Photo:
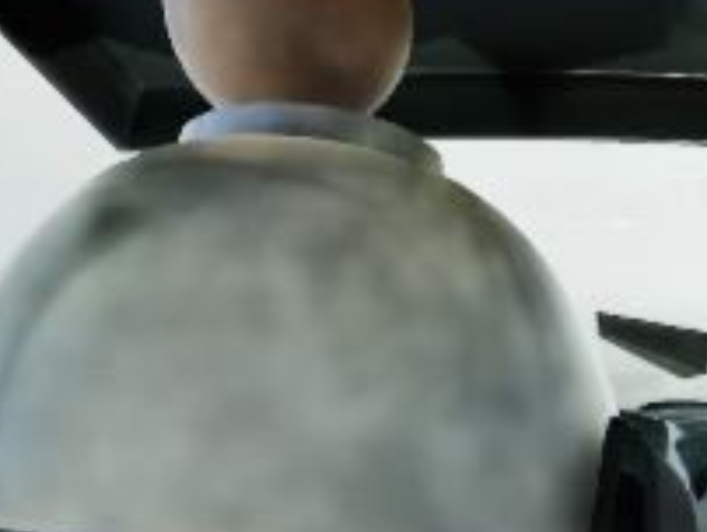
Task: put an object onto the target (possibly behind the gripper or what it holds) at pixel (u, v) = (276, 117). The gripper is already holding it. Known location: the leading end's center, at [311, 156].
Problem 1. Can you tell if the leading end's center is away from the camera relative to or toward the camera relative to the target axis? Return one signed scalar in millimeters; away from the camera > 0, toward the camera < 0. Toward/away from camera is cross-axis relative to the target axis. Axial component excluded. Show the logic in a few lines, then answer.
Leading end at [311, 156], target at [276, 117]
Gap along the axis ≈ 10.0 mm
Pushed straight on, it lands at [319, 105]
Its miss has a component of 18.4 px toward the camera
Scale that way ≈ 2.67 px/mm
Offset = 18.4 / 2.67 = 6.9 mm
Answer: -6.9
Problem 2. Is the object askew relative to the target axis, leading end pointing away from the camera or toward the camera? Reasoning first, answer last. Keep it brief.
If it were straight, the object would be seen about 64° from end-on
It's seen about 70° from end-on
Its rear end leans 70 - 64 = 6° away from the camera, so its leading end points toward the camera
Answer: Toward
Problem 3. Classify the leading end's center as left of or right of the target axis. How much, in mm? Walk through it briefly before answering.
Leading end at [311, 156], target at [276, 117]
Gap along the axis ≈ 10.0 mm
Pushed straight on, it lands at [319, 105]
Its miss has a component of 40.8 px right
Scale that way ≈ 5.65 px/mm
Offset = 40.8 / 5.65 = 7.2 mm
Answer: 7.2 mm right
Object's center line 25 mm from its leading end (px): [291, 300]
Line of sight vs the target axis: 62 deg
